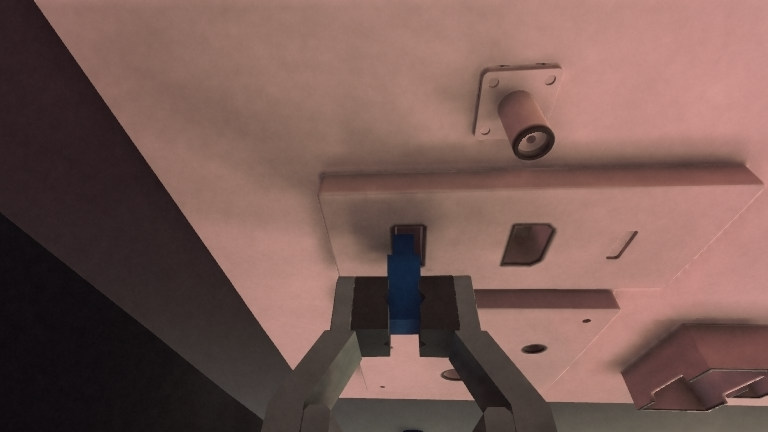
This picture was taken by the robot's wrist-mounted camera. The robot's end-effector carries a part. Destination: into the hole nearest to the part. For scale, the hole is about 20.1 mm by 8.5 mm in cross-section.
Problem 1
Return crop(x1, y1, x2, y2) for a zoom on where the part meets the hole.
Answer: crop(330, 210, 480, 360)
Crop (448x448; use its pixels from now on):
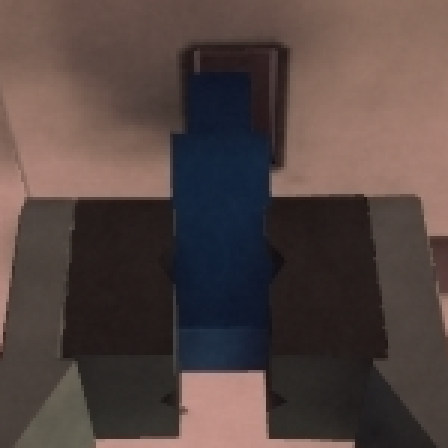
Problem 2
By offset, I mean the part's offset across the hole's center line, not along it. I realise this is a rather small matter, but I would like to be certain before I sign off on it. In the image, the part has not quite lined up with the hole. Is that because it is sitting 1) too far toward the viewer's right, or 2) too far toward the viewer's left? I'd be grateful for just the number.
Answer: 2
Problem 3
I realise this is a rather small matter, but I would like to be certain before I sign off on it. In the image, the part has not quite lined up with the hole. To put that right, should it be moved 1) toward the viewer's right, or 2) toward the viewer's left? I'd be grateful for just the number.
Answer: 1
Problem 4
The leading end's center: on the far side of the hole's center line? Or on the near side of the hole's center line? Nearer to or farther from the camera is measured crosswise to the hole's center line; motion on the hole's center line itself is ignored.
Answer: far side
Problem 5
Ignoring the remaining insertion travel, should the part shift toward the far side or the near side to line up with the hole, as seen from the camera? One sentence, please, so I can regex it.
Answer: It should shift toward the near side.
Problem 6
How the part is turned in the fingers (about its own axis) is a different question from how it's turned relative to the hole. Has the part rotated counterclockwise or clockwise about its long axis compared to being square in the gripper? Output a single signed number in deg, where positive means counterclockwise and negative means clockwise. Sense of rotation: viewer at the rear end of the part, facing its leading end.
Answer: 1.3
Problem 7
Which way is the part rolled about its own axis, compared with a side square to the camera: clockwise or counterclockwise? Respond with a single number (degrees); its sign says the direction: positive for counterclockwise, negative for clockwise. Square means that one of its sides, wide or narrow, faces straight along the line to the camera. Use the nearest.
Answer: 0.8
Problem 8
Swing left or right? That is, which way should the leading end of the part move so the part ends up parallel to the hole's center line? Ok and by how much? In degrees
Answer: right, 0.6°
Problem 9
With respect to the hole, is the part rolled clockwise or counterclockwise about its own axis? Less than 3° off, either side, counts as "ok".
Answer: ok
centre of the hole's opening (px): [236, 111]
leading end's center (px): [220, 123]
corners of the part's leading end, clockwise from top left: [187, 73], [249, 71], [250, 169], [195, 170]
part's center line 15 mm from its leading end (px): [223, 246]
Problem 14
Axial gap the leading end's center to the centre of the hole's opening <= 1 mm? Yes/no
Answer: yes
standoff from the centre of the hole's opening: 0.0002 m
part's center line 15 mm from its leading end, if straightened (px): [221, 245]
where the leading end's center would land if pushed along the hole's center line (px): [220, 122]
